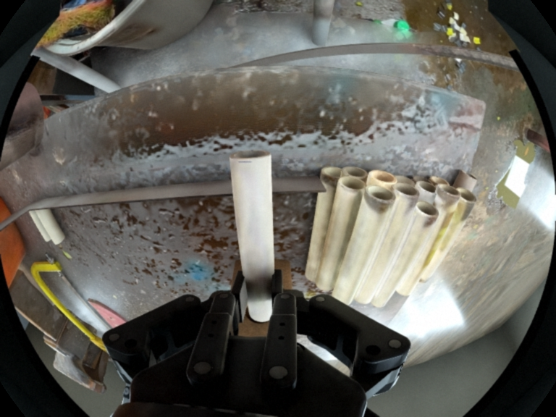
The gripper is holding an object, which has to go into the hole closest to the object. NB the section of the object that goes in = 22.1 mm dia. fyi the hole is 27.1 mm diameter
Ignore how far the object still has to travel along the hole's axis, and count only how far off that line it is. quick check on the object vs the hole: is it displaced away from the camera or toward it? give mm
toward the camera, 5.4 mm
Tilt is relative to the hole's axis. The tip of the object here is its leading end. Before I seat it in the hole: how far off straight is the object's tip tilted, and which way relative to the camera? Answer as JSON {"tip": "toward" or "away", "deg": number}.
{"tip": "toward", "deg": 21}
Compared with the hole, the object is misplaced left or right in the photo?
Right
